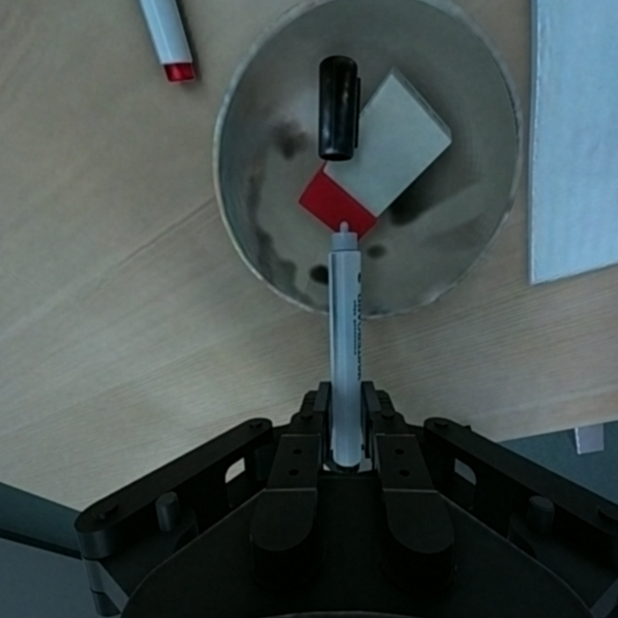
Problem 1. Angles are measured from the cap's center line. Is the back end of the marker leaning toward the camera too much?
Yes
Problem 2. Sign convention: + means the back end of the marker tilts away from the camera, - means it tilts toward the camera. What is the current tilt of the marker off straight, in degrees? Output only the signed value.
-7
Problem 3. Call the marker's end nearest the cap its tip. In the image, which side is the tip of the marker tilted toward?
Left
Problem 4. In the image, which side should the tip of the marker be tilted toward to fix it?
Right
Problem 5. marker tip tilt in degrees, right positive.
-3
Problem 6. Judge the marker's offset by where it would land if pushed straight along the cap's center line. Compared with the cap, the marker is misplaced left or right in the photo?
Right
